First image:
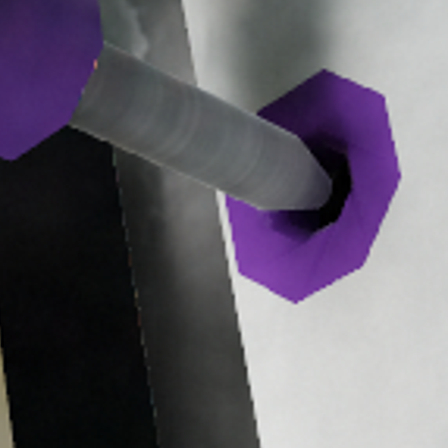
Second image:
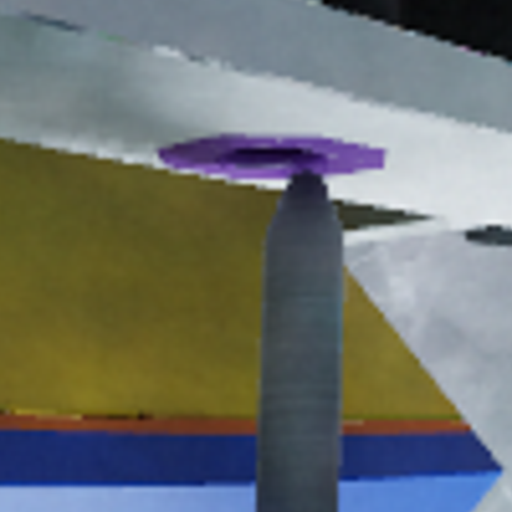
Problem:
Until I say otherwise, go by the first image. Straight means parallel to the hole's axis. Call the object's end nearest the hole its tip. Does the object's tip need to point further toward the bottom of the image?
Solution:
No
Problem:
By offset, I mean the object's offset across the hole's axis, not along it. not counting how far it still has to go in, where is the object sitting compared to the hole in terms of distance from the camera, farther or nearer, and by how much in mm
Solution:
nearer, 2.6 mm
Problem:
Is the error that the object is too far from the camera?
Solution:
No
